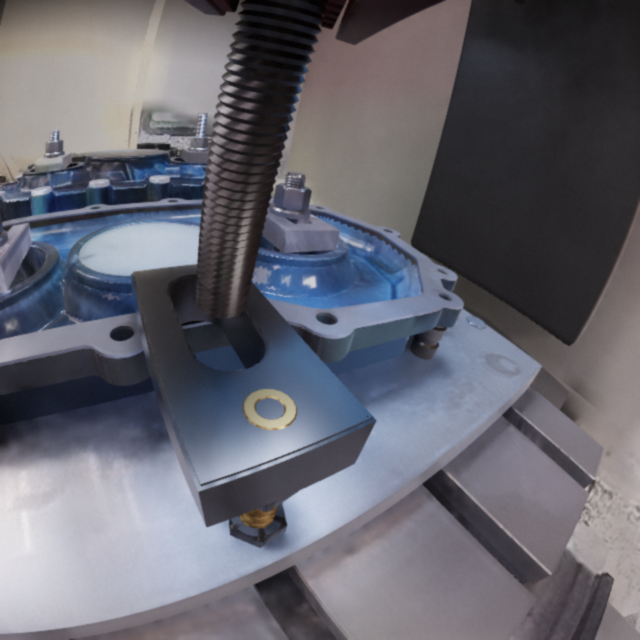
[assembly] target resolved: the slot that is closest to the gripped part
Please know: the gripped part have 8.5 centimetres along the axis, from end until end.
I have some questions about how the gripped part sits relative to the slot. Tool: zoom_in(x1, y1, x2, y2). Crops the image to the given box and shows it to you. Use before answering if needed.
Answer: zoom_in(120, 100, 440, 420)
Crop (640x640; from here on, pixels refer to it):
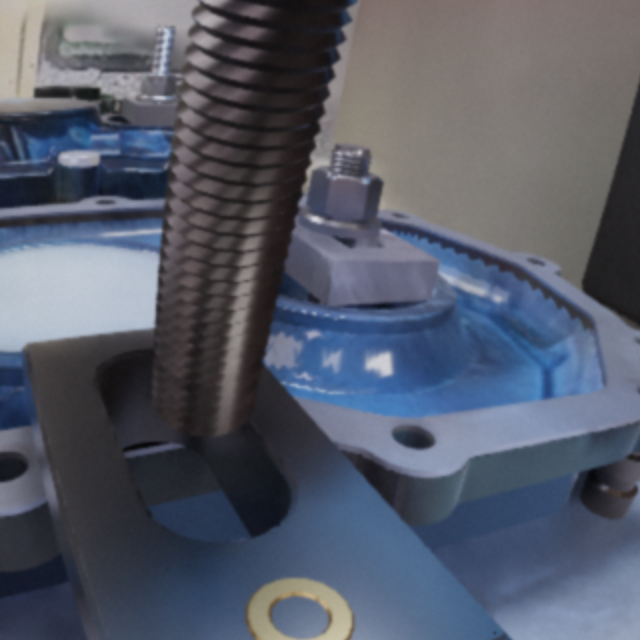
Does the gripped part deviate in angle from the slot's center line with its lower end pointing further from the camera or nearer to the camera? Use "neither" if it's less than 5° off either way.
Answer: Further
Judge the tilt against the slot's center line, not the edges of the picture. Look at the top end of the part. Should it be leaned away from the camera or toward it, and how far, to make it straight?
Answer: Away from the camera, 17 degrees
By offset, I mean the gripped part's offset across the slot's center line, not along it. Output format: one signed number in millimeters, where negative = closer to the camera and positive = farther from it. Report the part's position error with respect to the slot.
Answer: 1.3
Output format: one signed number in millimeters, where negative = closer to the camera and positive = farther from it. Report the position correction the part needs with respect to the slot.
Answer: -1.3
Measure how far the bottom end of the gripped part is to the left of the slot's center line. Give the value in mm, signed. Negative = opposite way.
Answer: -2.8
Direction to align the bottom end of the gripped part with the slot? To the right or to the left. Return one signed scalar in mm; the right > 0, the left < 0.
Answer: -2.8
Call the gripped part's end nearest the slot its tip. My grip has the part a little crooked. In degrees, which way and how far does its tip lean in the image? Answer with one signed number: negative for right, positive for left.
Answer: 2°
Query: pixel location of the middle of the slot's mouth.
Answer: (182, 427)
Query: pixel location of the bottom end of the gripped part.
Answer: (203, 396)
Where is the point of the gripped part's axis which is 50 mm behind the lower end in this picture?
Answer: (265, 41)
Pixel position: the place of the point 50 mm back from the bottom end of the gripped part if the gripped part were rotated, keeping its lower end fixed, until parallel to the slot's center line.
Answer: (243, 22)
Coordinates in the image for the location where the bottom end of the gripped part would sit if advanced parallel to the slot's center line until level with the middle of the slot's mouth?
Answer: (202, 423)
